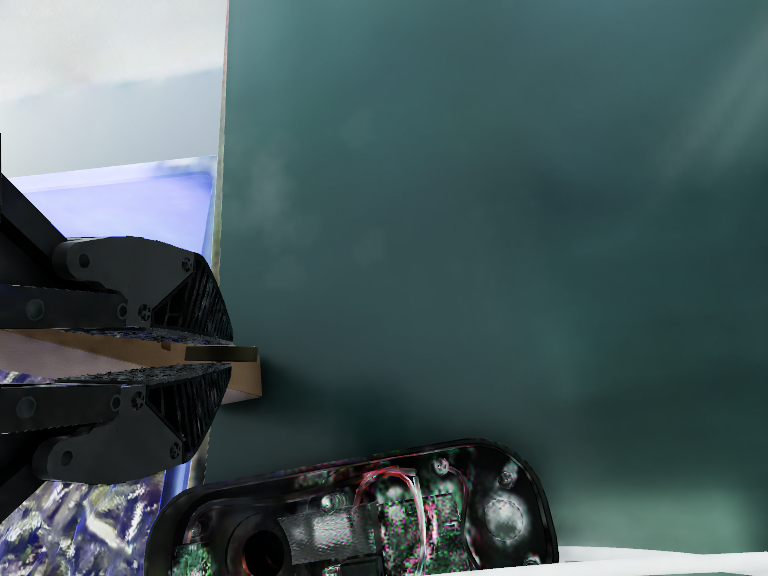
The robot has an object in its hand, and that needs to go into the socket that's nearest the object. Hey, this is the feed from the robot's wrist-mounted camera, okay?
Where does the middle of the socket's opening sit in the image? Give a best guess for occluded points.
(166, 339)
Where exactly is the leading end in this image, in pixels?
(187, 353)
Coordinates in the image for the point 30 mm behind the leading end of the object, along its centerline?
(255, 354)
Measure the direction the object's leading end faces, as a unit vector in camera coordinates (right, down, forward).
[-0.98, 0.01, 0.19]
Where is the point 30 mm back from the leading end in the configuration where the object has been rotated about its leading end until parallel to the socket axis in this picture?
(255, 339)
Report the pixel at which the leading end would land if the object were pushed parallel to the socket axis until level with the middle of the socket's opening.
(156, 359)
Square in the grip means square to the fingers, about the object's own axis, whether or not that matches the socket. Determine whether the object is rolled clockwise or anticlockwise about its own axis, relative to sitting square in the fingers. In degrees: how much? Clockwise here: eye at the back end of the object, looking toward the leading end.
Can't tell exactly from this view: probably between 21.0 deg clockwise and 8.0 deg anticlockwise. I'd look again from closer, or from another side.
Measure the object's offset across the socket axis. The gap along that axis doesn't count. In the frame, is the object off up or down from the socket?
down
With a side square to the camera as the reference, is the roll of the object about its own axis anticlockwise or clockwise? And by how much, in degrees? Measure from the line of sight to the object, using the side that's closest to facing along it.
Can't tell exactly from this view: probably between 24.0 deg clockwise and 5.0 deg anticlockwise. I'd look again from closer, or from another side.
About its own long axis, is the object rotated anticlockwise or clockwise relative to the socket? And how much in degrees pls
Unclear from this view: somewhere between 15.0 deg clockwise and 14.0 deg anticlockwise. A closer look or another angle would help.
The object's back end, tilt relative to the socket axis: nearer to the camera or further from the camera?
nearer
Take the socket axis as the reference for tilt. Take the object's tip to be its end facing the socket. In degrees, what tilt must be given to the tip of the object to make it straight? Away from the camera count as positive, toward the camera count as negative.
-2.5°
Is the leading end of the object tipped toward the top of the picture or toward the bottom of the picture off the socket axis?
up
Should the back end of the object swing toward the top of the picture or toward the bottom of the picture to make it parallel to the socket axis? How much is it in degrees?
up, 11.3 deg
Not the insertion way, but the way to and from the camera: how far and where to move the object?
9 mm farther from the camera
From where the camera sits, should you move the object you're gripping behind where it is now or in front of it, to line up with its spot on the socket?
Behind
